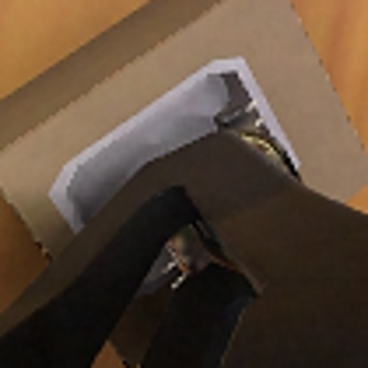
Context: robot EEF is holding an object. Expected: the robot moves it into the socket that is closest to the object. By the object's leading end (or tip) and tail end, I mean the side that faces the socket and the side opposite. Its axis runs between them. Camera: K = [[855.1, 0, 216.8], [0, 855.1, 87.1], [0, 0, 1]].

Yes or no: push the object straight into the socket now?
No. Swing the object's tail end 8° left and 5° down in the image, pivoting on its leading end. Move the object 0.002 m left. Then push it straight in.
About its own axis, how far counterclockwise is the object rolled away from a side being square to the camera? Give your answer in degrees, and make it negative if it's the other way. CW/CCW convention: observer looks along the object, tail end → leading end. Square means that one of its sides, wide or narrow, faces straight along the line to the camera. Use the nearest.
-35
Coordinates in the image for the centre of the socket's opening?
(182, 178)
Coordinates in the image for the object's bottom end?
(209, 189)
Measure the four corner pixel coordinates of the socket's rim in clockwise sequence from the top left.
(56, 181), (230, 59), (293, 175), (134, 296)
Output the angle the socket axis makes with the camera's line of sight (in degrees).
28°
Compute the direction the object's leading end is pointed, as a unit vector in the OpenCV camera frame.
[-0.54, -0.07, 0.84]
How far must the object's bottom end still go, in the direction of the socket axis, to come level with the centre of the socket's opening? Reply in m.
0.005 m
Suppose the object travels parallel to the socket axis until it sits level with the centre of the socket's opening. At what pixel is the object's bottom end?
(195, 180)
